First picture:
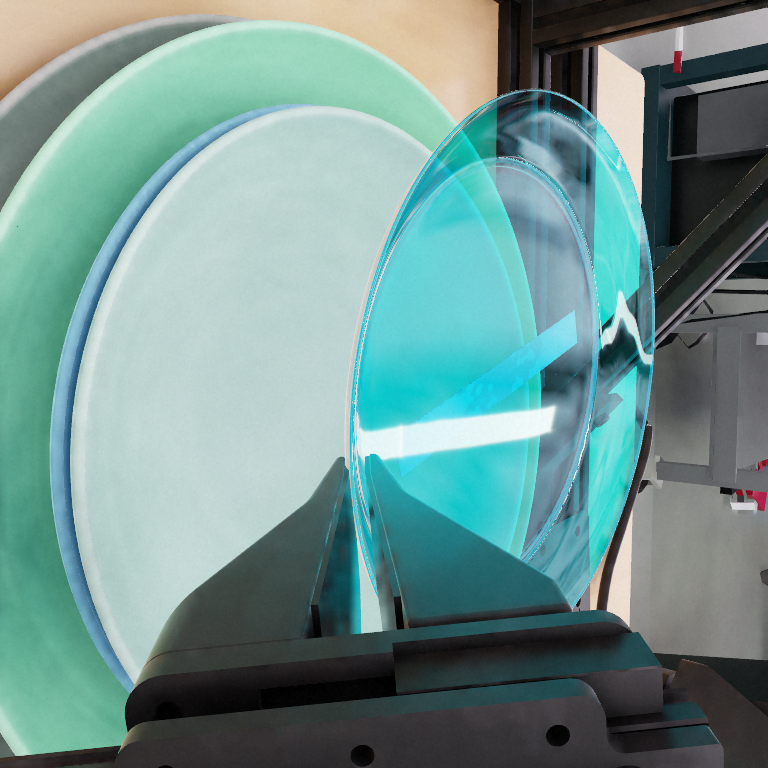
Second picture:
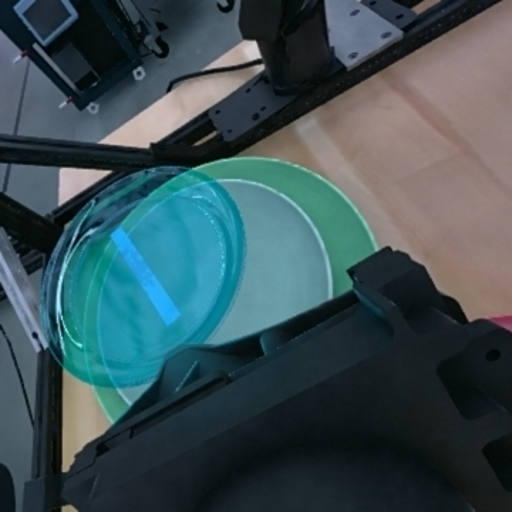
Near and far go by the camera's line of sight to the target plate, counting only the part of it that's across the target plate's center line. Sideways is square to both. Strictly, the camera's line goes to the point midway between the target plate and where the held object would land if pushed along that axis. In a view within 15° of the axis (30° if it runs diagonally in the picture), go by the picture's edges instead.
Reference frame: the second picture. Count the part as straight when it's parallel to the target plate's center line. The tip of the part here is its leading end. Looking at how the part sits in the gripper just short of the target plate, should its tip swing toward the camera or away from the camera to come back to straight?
Its tip should swing 3.4° toward the camera.
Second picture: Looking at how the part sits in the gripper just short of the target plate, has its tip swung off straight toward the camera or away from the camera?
Its tip has swung 3.4° away from the camera.
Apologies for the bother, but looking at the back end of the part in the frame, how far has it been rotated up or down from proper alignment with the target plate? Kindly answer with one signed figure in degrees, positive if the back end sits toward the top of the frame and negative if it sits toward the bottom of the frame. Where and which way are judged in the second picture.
+3.1°
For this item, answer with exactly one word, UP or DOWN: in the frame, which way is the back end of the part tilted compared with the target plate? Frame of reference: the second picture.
UP
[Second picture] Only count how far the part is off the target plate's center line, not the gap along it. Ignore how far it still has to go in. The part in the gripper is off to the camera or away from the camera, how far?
Away from the camera, 17 mm.
